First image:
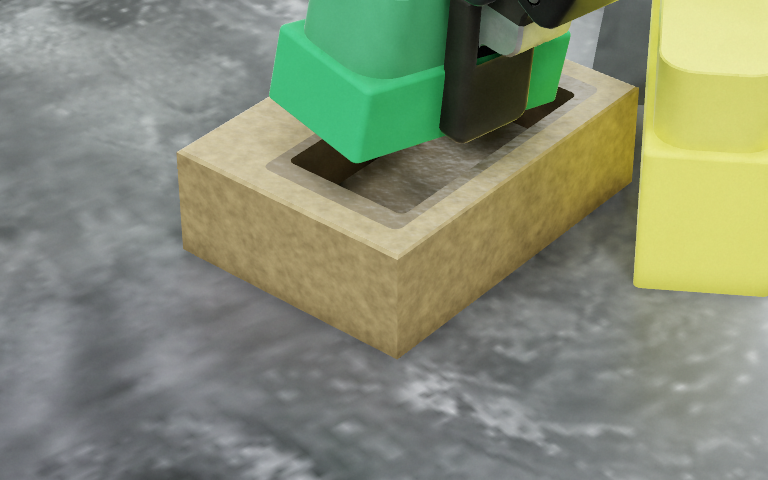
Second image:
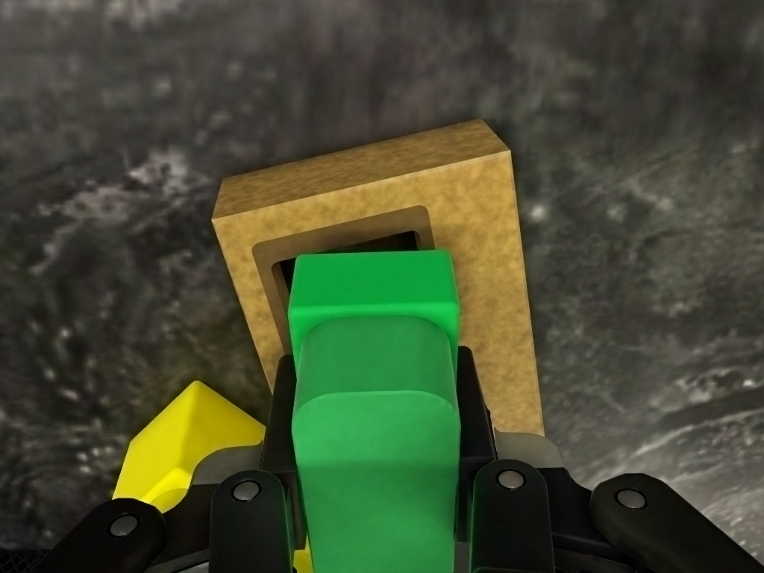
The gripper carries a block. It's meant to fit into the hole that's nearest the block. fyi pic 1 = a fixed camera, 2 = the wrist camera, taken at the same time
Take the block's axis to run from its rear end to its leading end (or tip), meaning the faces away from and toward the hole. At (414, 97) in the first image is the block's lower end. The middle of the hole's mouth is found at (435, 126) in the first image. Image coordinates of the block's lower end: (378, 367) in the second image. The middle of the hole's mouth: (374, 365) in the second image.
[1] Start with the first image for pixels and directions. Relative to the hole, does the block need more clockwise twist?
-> No.

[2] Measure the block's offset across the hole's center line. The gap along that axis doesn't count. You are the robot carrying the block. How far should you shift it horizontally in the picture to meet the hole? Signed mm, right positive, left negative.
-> +5 mm

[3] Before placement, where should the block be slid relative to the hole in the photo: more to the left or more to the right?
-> It should be slid more to the right.

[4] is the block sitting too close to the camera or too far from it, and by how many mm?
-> too close to the camera, 4 mm

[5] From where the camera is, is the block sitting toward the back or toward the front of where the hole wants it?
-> front

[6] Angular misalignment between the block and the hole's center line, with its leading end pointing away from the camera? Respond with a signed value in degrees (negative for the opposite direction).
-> -1

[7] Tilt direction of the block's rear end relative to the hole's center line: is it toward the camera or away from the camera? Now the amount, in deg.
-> Away, 1°

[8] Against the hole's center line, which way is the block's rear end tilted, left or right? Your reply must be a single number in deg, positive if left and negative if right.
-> -10
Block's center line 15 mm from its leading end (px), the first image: (426, 41)
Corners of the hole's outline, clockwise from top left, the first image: (287, 161), (465, 48), (577, 94), (402, 215)
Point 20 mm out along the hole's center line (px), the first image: (436, 53)
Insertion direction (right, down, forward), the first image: [0.00, 0.81, 0.58]
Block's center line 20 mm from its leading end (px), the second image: (379, 433)
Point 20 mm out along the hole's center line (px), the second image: (382, 415)
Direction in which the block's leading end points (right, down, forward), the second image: [-0.01, -0.59, 0.81]
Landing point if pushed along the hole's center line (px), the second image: (373, 342)
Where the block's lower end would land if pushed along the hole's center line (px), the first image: (414, 136)

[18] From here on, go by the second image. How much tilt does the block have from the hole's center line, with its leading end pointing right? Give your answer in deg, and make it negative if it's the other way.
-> 7

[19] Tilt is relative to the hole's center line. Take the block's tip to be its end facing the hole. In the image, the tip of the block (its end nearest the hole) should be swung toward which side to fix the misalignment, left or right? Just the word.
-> left
